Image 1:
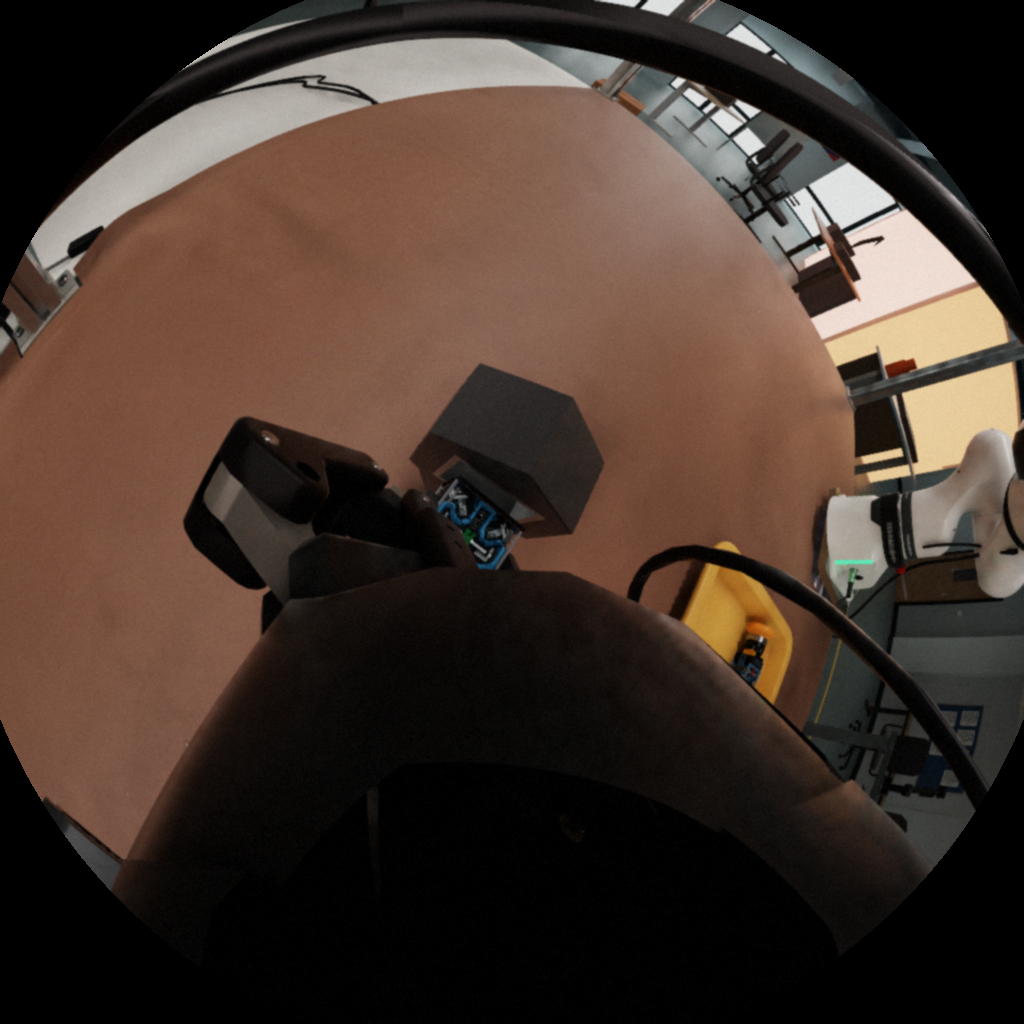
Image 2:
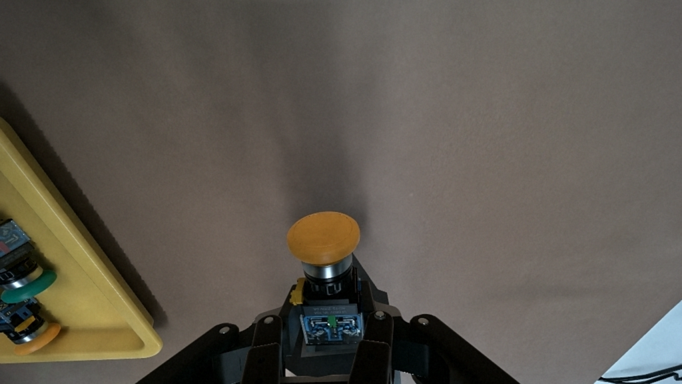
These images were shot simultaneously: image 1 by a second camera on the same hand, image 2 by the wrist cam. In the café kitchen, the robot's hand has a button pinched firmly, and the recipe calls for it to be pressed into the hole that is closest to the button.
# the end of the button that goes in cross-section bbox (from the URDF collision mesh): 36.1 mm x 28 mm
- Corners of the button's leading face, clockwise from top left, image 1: [442, 482], [459, 474], [525, 528], [500, 528]
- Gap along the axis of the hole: 5.5 mm

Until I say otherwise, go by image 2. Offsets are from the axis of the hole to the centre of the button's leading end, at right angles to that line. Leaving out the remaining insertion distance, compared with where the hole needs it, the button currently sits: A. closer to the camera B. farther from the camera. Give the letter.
A

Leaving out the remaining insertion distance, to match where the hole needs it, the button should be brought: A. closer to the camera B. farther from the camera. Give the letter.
B
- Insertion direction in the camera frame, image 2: [0.16, 0.86, 0.49]
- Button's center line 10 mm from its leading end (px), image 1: [469, 522]
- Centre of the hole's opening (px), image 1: [485, 494]
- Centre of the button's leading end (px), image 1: [482, 504]
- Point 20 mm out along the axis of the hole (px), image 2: [332, 306]
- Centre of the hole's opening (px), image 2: [337, 324]
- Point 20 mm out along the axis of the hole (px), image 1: [463, 532]
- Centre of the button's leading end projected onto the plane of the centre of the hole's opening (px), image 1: [487, 493]
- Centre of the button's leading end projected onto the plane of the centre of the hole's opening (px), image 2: [337, 328]
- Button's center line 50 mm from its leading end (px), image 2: [328, 267]
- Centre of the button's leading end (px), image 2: [336, 324]

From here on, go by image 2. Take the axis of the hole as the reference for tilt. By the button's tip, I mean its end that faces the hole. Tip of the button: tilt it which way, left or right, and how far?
6° to the right

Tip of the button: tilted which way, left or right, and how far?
6° to the left

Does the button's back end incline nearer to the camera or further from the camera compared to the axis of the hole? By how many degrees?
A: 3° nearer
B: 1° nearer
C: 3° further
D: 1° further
C
